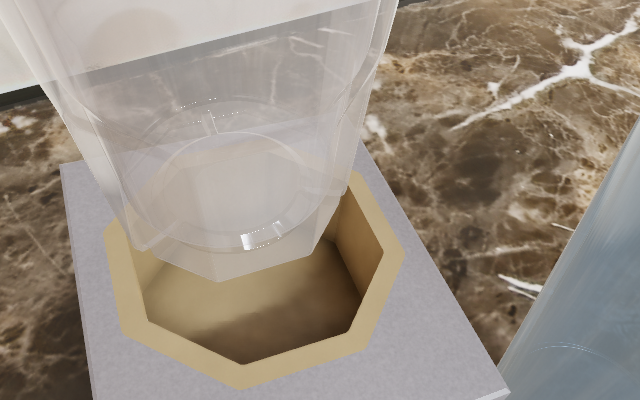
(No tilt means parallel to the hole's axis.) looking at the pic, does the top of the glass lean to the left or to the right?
left
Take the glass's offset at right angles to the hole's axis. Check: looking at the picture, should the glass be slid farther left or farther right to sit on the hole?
Farther right
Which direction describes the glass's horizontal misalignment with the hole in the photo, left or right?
Left
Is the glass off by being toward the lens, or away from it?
Away from the lens, 16.7 mm.
